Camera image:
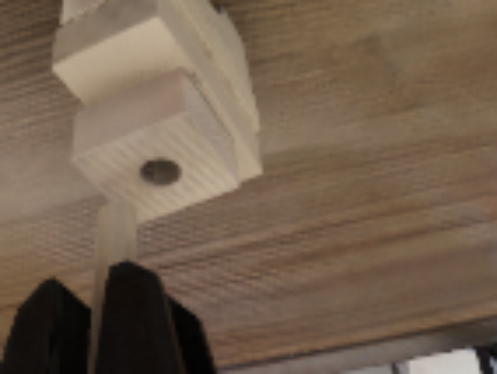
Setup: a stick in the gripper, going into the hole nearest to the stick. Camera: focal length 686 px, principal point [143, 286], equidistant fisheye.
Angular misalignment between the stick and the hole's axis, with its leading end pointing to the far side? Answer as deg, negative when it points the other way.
0
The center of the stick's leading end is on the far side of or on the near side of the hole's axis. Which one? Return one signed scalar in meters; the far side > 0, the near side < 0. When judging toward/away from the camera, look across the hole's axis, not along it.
+0.0069
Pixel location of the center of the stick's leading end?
[117, 214]
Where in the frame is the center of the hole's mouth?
[160, 174]
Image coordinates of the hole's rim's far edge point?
[160, 187]
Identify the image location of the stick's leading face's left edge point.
[97, 214]
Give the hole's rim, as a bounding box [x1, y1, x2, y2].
[139, 160, 180, 187]
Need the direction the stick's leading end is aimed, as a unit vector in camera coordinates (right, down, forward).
[0.01, -0.84, 0.55]
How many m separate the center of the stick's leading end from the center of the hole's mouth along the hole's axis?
0.0063 m
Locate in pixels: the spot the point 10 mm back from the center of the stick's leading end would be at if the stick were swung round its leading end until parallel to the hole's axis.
[116, 248]
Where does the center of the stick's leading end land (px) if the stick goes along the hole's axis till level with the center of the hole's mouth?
[117, 193]
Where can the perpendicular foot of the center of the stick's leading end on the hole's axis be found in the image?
[161, 194]
